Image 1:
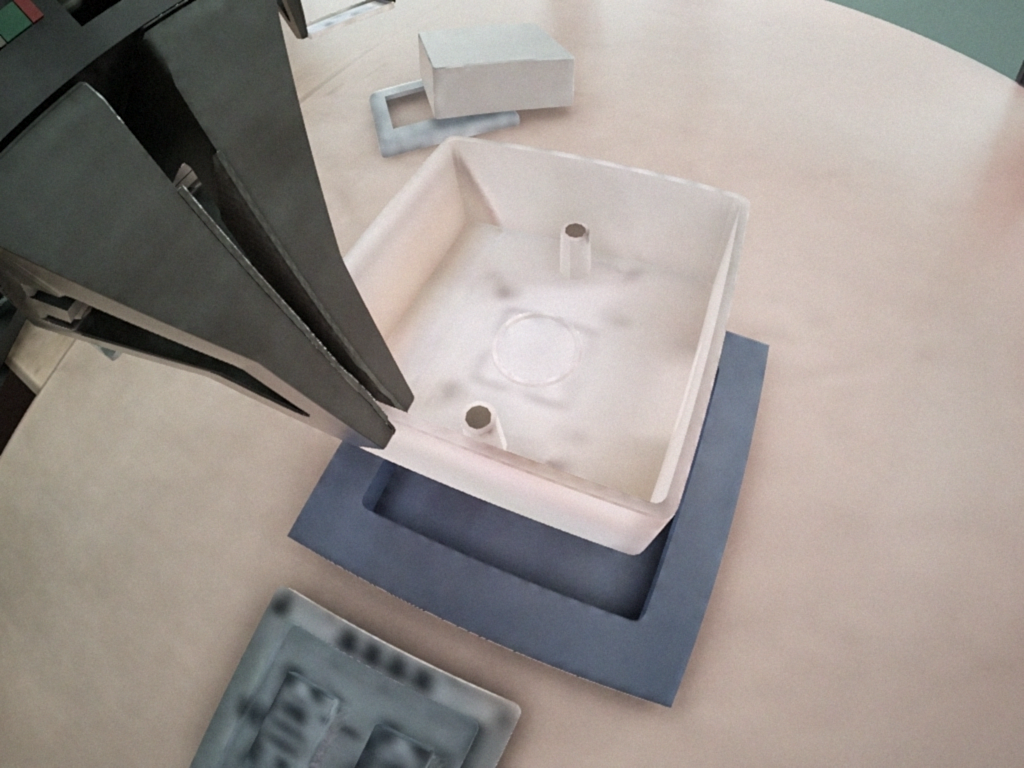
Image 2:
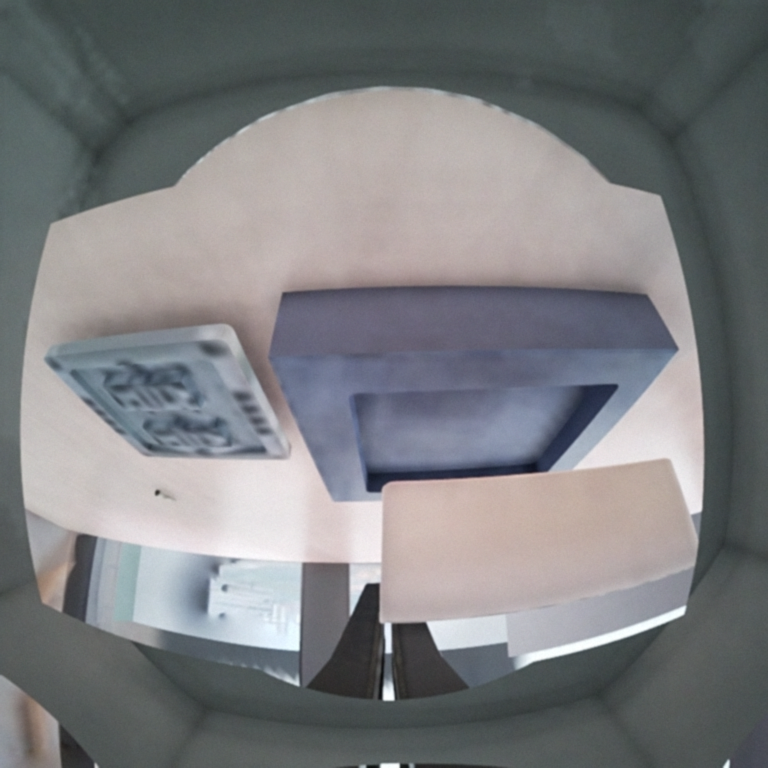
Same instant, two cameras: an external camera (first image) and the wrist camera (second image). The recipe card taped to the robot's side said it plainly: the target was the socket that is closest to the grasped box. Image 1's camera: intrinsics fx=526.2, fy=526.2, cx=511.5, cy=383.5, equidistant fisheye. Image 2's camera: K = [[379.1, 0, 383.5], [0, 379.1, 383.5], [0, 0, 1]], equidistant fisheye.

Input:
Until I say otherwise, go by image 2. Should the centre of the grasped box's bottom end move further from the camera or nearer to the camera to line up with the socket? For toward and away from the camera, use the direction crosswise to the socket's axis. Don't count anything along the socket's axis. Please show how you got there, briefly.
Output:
Image 2: leading end at (507, 517), socket at (472, 451)
Image 1: leading end at (536, 352), socket at (551, 433)
Let g be the gap along the axis, d the offset away from image 2's camera, and s the offset to the right in image 2
s ≈ 9.0 mm
In image 2 it looks 24.8 mm out along the axis: 0.92 g + 0.4 d - 0.01 s = 24.8
In image 1 it looks -3.4 mm across the axis (right is positive): 0.99 d + 0.12 s = -3.4
Solving: g = 29.0 mm, d = -4.5 mm
So: Further
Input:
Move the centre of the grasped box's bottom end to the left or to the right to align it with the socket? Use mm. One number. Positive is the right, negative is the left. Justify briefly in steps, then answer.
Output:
Leading end at (507, 517), socket at (472, 451)
Gap along the axis ≈ 29.1 mm
Pushed straight in, it lands at (495, 443)
Its miss has a component of 23.5 px to the right
Scale that way ≈ 2.6 px/mm
Offset = 23.5 / 2.6 = 9.0 mm
So: -9.0
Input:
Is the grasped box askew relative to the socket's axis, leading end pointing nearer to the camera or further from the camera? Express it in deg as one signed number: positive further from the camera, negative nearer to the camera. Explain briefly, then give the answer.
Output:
If it were straight, the grasped box would be seen about 77° from end-on
It's seen about 76° from end-on
Its back end leans 77 - 76 = 1° nearer to the camera, so its leading end points further from the camera
So: 1
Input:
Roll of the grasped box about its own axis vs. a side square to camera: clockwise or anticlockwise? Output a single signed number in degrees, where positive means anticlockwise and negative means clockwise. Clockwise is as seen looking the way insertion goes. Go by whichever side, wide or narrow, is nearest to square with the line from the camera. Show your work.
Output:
Across its leading end, its midline runs from (385, 524) to (609, 504)
Square to the camera, that would run from (391, 533) to (621, 492)
So it's rolled about 18° clockwise
So: -18
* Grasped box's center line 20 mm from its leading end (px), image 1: (532, 303)
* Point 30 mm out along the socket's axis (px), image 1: (550, 380)
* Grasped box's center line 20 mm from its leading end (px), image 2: (514, 573)
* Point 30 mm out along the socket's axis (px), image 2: (482, 526)
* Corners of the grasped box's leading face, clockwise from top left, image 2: (382, 480), (673, 454), (566, 532), (386, 548)
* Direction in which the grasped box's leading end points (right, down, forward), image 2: [-0.01, -0.81, 0.58]
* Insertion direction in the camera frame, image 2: [-0.03, -0.82, 0.57]
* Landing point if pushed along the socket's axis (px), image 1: (540, 405)
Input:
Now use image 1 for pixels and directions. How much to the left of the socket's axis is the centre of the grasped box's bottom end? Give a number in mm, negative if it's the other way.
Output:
3.1
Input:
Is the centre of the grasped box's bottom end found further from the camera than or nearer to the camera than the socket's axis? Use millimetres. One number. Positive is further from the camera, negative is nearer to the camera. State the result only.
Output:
9.6
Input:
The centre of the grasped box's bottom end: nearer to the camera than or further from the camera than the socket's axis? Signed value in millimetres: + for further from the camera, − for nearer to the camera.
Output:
9.6
